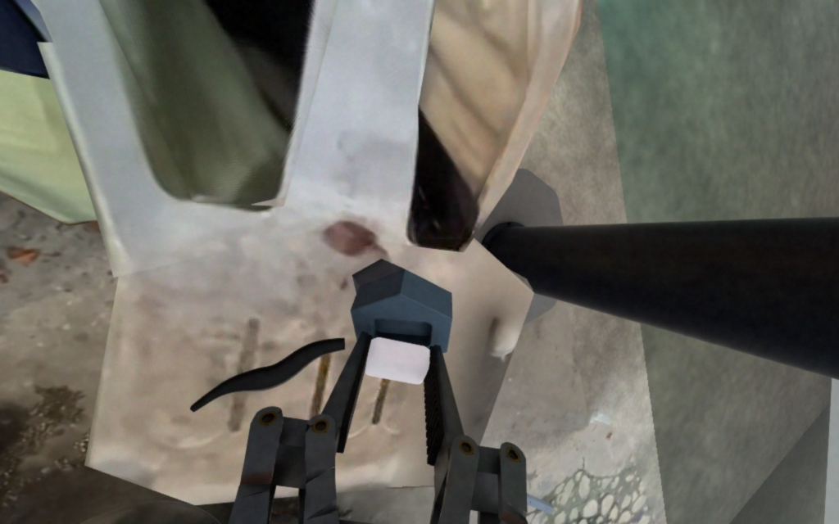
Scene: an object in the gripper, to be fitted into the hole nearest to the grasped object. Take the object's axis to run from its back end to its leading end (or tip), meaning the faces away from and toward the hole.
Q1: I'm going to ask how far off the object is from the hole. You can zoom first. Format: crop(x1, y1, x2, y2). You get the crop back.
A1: crop(350, 300, 460, 410)
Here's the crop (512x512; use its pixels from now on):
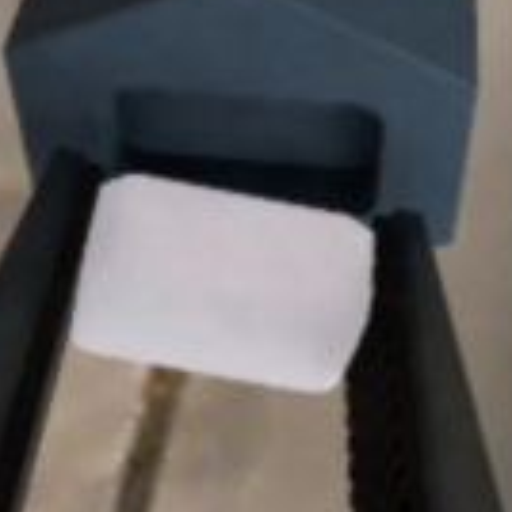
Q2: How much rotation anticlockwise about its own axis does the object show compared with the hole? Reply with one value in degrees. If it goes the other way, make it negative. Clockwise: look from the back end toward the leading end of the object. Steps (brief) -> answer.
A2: Across its leading end, its midline runs from (104, 209) to (352, 256)
Matched to the hole, that would run from (104, 224) to (356, 242)
So it's rolled about 12° clockwise
=> -12
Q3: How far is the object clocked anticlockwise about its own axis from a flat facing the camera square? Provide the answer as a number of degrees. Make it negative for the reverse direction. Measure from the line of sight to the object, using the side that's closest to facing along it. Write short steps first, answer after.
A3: Across its leading end, its midline runs from (104, 209) to (352, 256)
Square to the camera, that would run from (103, 216) to (355, 249)
So it's rolled about 6° clockwise
=> -6
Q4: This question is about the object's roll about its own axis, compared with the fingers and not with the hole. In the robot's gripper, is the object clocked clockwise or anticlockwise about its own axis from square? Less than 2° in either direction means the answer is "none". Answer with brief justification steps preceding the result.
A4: Across its leading end, its midline runs from (104, 209) to (352, 256)
Square in the fingers, that would run from (104, 210) to (353, 255)
So it's rolled about 1° clockwise
=> none
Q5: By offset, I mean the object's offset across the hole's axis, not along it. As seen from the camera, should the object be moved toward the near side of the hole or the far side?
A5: near
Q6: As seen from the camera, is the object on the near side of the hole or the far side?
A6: far
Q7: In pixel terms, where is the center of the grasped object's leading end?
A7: (229, 233)
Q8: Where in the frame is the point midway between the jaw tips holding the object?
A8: (227, 244)
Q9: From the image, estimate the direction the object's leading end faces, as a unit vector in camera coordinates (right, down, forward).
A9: [0.06, -0.62, 0.78]
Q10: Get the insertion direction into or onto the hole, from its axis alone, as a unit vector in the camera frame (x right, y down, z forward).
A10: [0.08, -0.62, 0.78]
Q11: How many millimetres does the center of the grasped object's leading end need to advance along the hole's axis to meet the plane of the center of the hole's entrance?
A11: 11.6 mm
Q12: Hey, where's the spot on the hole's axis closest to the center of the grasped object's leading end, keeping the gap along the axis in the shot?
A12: (229, 222)
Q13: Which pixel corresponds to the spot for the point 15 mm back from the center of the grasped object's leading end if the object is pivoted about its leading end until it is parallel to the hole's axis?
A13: (214, 330)
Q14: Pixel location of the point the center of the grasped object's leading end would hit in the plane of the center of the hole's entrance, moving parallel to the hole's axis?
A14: (240, 166)
